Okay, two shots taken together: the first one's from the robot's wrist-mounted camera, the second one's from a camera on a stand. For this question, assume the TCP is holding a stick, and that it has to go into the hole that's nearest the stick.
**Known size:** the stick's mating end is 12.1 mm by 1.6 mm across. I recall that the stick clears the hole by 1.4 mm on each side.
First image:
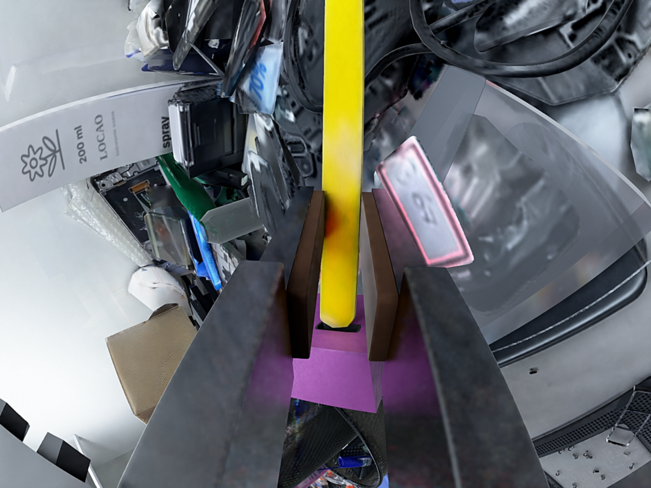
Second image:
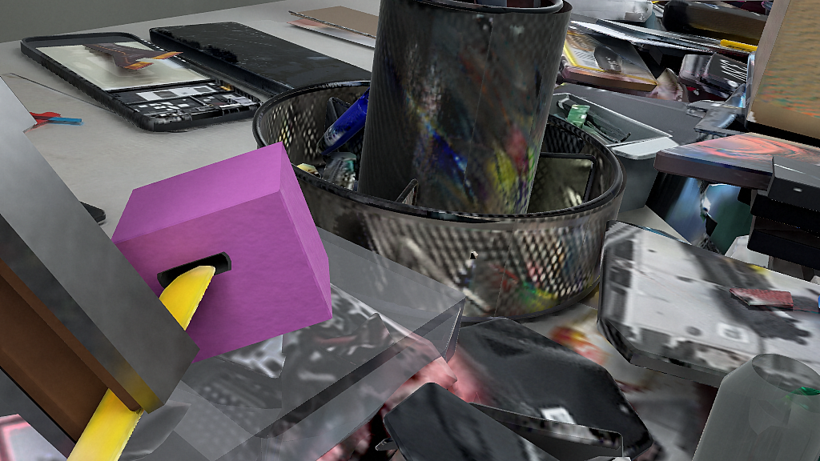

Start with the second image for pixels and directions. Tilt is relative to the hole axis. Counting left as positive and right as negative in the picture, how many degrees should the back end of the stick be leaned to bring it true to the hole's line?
-10°

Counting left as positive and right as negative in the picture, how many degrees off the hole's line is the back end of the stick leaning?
10°

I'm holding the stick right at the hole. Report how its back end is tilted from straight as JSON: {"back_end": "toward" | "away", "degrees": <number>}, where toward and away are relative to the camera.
{"back_end": "away", "degrees": 7}

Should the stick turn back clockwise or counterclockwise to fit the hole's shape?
clockwise

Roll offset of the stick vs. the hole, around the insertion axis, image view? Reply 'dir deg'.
ccw 8
